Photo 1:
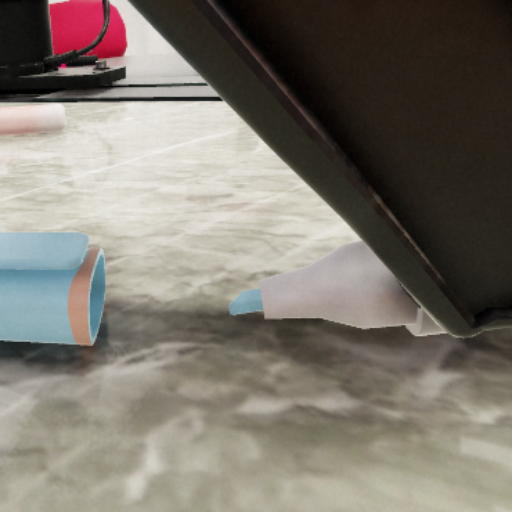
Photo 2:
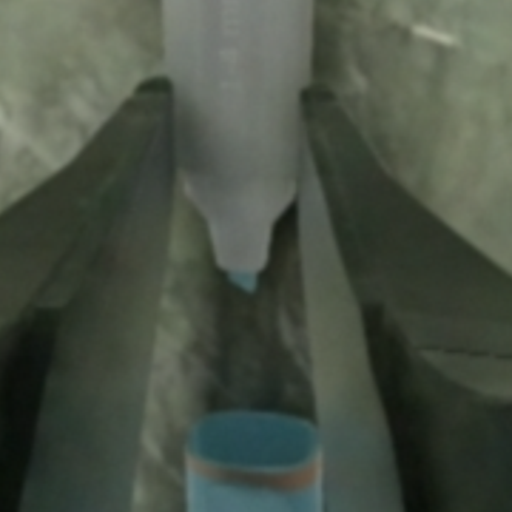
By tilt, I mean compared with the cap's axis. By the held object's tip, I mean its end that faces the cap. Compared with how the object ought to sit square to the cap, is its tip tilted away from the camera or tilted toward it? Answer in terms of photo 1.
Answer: Away from the camera
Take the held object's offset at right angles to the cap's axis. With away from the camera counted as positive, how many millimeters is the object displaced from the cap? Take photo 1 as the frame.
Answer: 2 mm
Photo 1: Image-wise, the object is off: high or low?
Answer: Low
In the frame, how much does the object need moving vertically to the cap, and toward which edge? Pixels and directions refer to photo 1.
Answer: 2 mm, toward the top edge
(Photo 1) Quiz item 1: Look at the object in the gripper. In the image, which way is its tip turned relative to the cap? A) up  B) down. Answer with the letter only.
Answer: B
